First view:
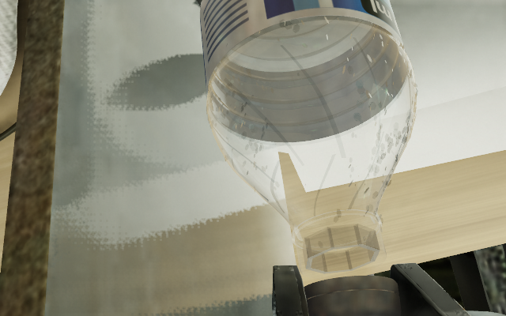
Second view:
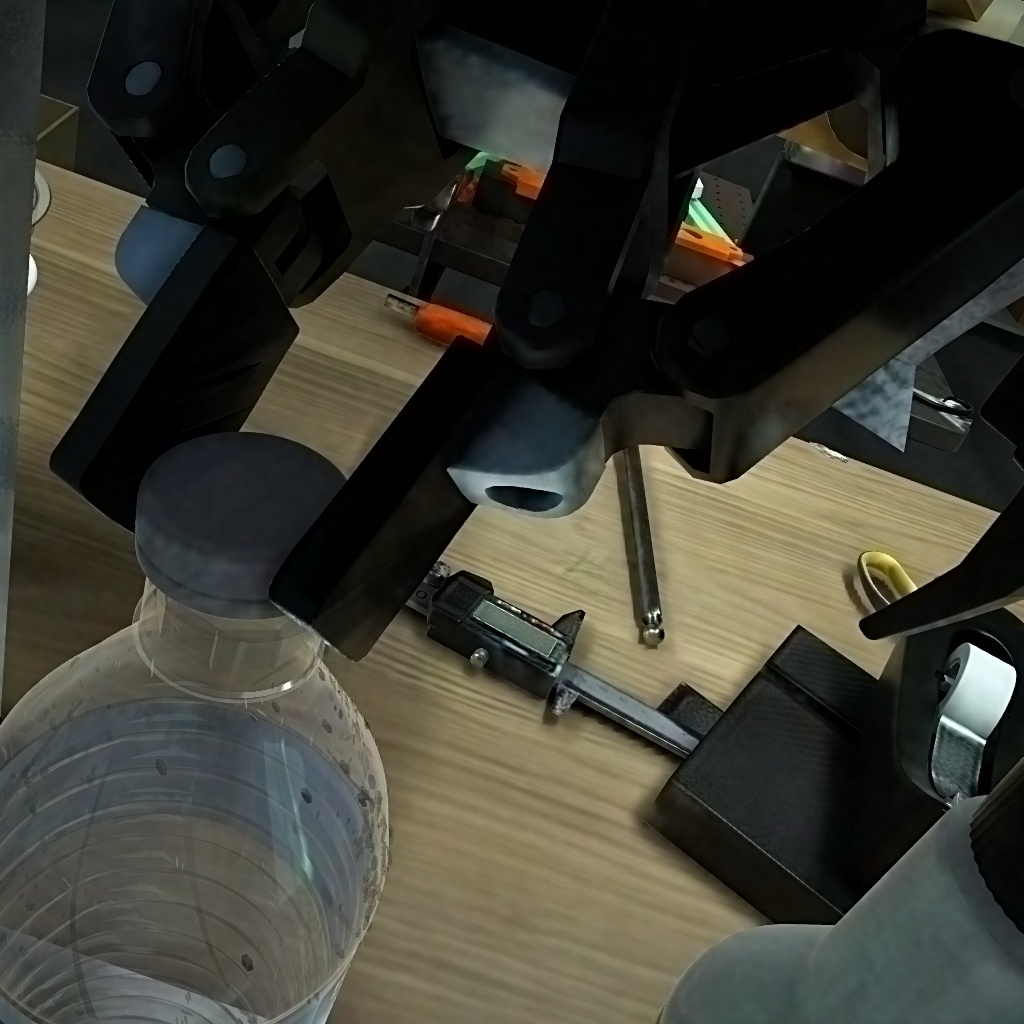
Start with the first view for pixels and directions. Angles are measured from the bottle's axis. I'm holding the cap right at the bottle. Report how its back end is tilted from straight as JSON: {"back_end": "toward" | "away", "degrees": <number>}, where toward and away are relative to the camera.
{"back_end": "away", "degrees": 5}
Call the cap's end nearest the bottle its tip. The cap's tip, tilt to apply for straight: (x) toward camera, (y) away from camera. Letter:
y
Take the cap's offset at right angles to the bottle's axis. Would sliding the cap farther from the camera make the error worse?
Yes
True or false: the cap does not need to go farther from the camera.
True
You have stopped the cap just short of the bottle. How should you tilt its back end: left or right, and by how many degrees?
Right, 4°
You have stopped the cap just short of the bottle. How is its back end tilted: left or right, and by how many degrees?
Left, 4°
